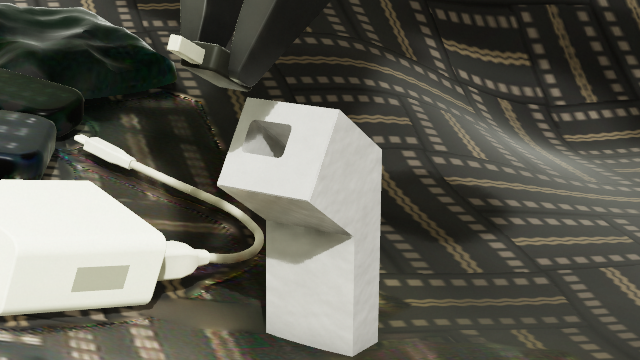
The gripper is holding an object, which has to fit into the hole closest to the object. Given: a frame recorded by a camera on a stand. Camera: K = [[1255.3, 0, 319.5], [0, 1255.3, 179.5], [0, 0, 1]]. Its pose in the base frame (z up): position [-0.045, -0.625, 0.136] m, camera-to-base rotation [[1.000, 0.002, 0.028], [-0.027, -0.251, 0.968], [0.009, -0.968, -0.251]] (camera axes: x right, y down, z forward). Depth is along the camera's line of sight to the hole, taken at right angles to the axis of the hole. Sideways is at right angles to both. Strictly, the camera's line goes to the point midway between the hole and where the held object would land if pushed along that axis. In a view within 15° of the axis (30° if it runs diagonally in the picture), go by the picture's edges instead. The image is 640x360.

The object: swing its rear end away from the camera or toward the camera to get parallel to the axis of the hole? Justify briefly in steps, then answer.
Leading end at (238, 77)
30 mm back along its center line: (187, 48)
If it were straight, that would be at (180, 27)
The difference has a component of 17.1 px toward the camera
At about 2.92 px/mm, that's 17.1 / 2.92 = 5.9 mm
Its rear end leans asin(5.9 / 30) = 11° that way, so its leading end points away from the camera
So: Away
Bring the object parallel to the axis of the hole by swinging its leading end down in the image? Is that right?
Yes
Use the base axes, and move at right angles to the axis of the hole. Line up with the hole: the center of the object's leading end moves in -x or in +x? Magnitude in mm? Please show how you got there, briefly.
Move down in the image ≈ 7.9 mm, along [-0.64, -0.17, -0.75]
Move away from the camera ≈ -4.9 mm, along [-0.61, 0.70, 0.37]
x: 7.9 × -0.64 + -4.9 × -0.61 = -2.1 mm
So: -x, 2.1 mm
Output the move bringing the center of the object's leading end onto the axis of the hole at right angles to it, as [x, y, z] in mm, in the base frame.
[-2.1, -4.7, -7.7]
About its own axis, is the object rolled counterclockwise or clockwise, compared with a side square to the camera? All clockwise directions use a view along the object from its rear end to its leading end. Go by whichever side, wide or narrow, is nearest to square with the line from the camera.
Counterclockwise
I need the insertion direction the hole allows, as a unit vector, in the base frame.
[0.46, 0.70, -0.55]
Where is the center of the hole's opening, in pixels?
(266, 138)
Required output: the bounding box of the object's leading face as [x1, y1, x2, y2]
[218, 62, 258, 93]
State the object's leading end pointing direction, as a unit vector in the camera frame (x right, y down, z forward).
[0.37, 0.17, 0.91]
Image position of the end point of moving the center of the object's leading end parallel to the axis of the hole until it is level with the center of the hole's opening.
(274, 108)
